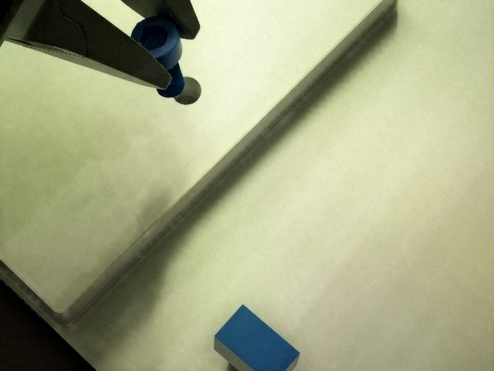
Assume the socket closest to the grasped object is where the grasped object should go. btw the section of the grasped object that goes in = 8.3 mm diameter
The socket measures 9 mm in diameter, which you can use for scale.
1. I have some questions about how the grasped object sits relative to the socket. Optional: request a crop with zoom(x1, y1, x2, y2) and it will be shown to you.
zoom(70, 0, 250, 180)
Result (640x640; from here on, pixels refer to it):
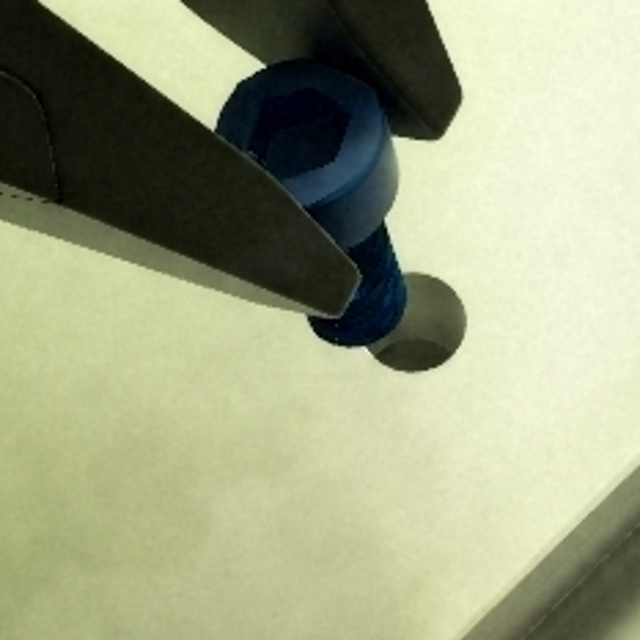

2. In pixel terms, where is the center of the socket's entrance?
(412, 322)

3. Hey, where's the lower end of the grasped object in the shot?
(356, 303)

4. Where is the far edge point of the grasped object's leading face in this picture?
(354, 256)

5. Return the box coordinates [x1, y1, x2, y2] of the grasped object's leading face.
[304, 256, 408, 350]

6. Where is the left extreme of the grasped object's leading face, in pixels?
(304, 308)

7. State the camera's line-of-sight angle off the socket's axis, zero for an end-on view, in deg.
24

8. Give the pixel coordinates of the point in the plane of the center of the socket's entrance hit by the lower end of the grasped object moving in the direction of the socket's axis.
(363, 416)

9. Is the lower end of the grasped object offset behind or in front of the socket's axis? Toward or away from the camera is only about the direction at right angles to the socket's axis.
In front

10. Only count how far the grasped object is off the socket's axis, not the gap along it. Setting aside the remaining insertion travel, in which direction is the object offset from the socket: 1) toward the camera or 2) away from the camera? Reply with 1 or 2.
1

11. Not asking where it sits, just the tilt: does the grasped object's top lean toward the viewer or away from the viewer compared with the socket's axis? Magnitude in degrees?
3° away

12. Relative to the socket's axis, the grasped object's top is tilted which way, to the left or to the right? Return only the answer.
Left

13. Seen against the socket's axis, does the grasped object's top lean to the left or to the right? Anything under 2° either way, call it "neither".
Left

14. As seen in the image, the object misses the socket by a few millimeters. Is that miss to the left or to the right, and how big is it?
To the left, 4.5 mm

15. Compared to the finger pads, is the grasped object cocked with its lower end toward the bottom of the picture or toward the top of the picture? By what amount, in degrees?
4° down
